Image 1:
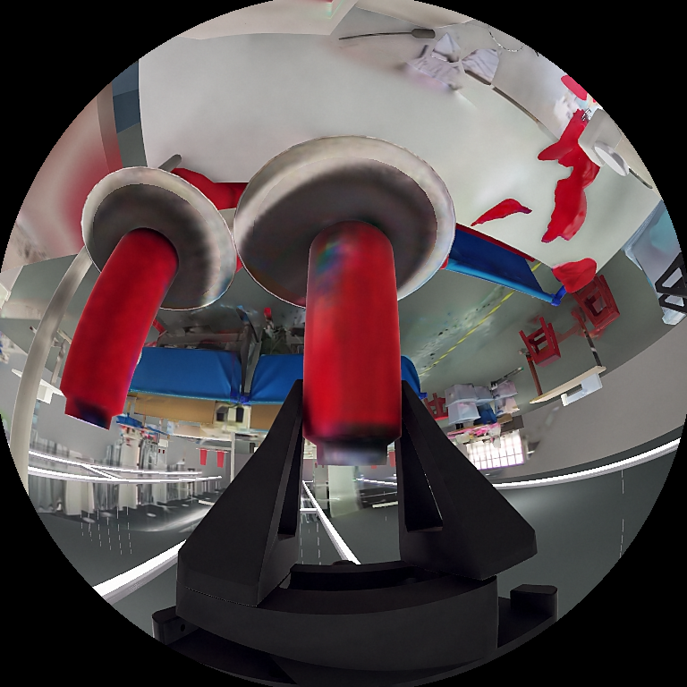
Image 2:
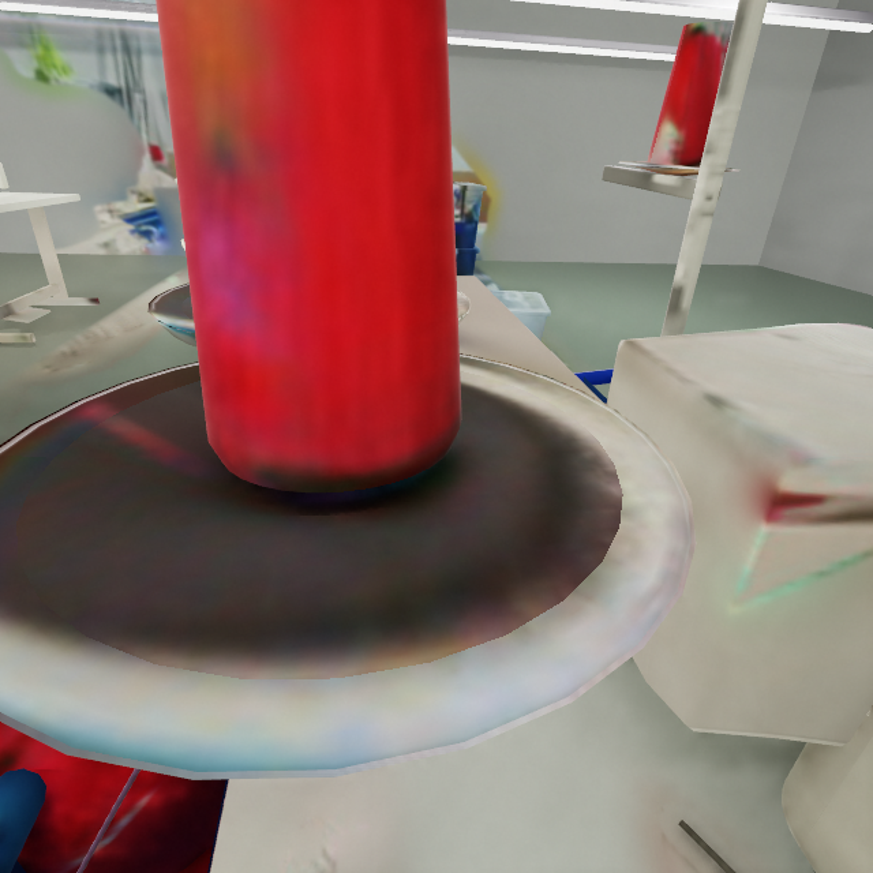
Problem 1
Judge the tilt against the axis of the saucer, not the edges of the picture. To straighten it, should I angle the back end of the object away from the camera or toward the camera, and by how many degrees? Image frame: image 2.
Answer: Toward the camera, 4 degrees

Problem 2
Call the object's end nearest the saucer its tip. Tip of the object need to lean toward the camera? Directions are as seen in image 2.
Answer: No

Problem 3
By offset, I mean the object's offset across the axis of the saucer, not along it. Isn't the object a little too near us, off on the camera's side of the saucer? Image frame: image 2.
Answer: Yes

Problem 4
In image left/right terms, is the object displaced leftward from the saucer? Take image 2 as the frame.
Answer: Yes

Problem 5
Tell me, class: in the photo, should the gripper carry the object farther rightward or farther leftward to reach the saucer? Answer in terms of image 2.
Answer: It should carry it farther rightward.

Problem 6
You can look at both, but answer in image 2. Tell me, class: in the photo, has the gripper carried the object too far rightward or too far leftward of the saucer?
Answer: It has carried it too far leftward.
